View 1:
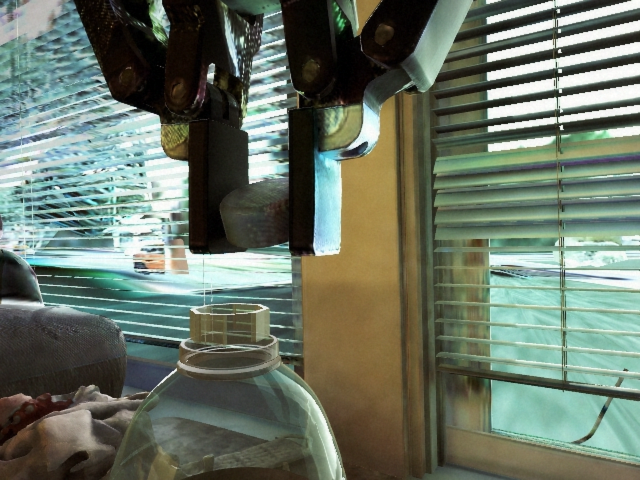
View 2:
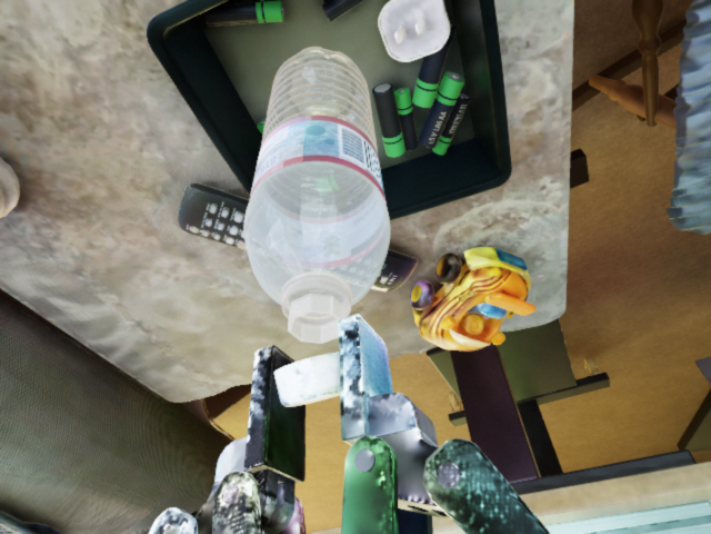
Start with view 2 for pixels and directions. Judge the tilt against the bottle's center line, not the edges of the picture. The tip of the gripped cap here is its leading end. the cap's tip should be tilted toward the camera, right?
no
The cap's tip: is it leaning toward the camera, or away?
toward
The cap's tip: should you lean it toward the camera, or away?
away
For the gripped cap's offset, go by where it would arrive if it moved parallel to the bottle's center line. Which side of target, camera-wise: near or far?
Near.
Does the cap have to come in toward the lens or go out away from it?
out
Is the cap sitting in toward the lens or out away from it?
in
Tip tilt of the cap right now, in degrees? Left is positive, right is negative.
+14°
